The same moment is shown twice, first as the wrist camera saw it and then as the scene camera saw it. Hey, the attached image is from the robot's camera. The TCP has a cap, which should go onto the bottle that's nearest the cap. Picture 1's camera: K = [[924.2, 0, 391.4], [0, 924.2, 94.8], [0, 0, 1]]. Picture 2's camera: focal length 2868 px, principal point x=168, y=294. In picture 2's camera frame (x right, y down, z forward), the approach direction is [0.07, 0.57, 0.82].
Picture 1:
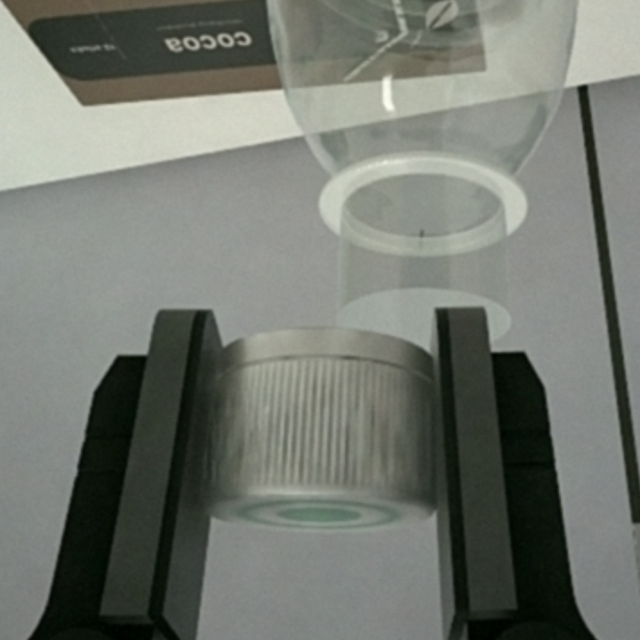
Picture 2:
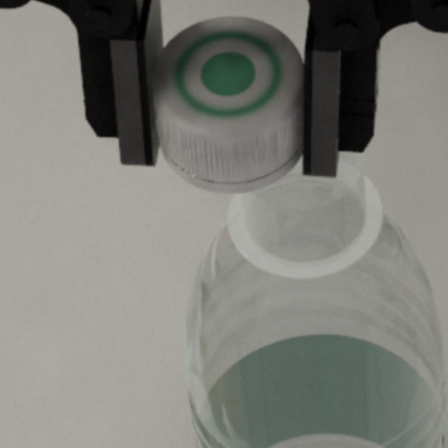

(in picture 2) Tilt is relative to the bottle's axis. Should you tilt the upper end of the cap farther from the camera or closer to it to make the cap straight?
farther
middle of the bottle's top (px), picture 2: x=301, y=160

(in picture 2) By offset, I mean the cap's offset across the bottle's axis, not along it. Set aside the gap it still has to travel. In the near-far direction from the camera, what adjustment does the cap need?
Move it nearer the camera.

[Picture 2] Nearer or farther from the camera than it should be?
farther
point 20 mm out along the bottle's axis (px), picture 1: x=424, y=469
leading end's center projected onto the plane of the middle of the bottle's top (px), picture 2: x=235, y=152
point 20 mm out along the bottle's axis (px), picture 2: x=297, y=98
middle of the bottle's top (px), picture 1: x=423, y=324
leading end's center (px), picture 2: x=233, y=133
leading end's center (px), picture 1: x=326, y=362

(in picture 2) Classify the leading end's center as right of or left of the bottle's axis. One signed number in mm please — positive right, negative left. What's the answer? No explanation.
-13

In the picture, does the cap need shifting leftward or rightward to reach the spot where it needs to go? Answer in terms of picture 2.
It needs shifting rightward.
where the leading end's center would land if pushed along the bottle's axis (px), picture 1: x=329, y=319
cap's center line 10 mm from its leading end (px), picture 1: x=323, y=437
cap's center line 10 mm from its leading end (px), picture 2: x=231, y=103

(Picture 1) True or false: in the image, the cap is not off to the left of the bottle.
False
